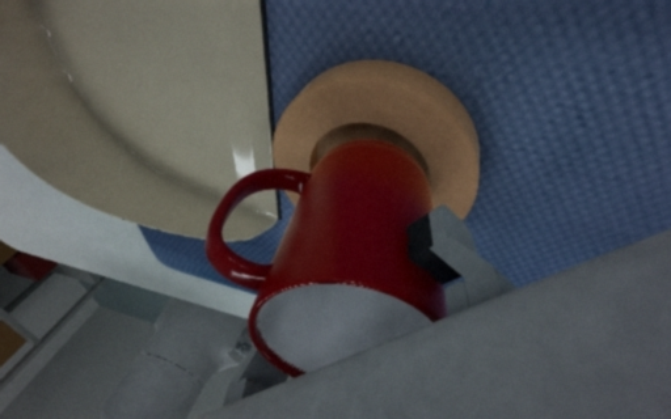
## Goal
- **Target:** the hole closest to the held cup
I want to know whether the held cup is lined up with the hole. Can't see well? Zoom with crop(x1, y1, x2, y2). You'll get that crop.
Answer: crop(180, 9, 590, 419)
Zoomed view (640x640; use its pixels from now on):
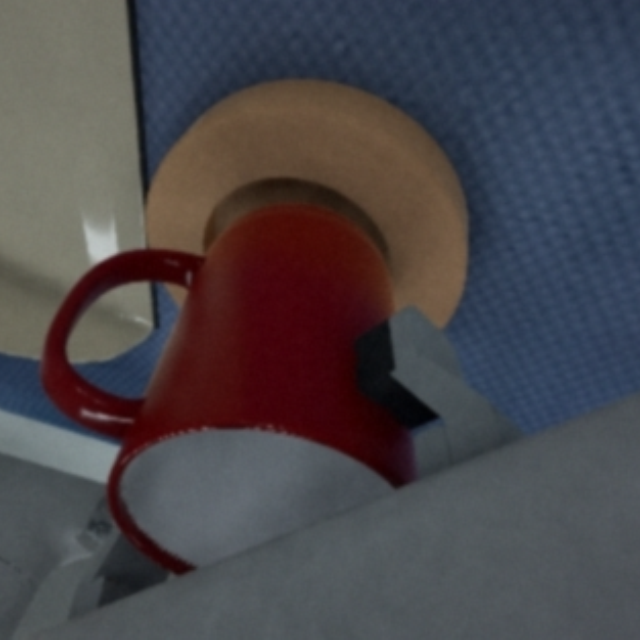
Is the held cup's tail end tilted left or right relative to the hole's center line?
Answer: right
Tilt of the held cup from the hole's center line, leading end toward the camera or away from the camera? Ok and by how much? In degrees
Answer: away, 6°
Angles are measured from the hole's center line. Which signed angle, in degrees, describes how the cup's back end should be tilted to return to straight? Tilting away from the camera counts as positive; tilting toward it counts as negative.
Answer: +6°
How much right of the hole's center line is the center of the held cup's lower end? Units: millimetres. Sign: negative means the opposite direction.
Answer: 2.6
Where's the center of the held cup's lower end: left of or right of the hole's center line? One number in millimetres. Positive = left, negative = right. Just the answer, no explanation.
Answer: -2.6
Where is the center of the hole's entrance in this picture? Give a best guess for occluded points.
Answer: (293, 265)
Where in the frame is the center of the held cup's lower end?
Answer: (294, 280)
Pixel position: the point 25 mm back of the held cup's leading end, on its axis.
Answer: (288, 325)
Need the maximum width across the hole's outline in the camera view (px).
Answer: 193 px
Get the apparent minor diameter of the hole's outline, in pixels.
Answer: 151 px
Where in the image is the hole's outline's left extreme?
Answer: (204, 229)
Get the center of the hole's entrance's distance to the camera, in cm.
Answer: 20.4 cm
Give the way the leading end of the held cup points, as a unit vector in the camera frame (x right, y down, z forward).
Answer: [0.15, -0.62, 0.77]
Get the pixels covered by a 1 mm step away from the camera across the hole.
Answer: 2.2
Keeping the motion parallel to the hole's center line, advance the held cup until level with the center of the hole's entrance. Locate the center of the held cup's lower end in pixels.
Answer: (300, 265)
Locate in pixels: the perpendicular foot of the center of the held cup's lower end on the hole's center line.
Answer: (286, 279)
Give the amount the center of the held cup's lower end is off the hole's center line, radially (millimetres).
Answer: 2.8 mm
